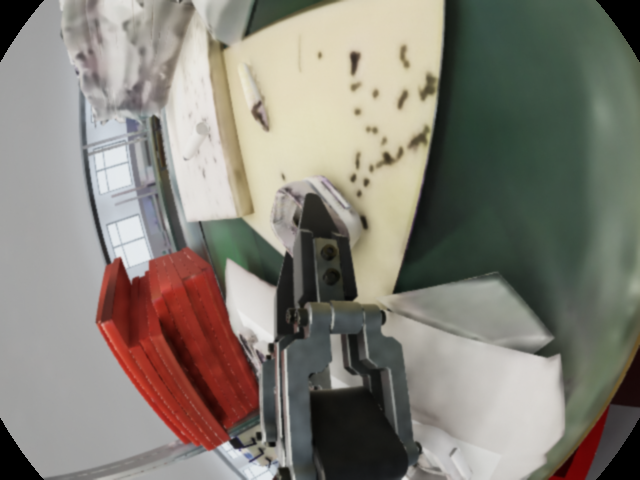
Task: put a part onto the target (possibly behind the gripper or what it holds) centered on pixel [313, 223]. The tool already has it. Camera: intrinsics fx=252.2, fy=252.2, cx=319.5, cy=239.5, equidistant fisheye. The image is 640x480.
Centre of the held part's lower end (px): [312, 226]
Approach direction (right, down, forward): [0.76, -0.30, 0.57]
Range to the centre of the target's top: 15.1 cm
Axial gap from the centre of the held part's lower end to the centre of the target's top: 4.8 mm
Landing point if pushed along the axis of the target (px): [319, 224]
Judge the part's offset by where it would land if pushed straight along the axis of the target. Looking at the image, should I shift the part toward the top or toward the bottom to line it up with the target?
Shift it toward the top of the image.
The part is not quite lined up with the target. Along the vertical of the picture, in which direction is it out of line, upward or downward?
Downward
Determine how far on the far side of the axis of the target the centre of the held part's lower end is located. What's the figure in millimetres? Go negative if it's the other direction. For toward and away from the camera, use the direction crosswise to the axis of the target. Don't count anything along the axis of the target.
-4.7
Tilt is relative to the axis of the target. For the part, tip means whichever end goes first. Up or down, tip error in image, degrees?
Up 7°
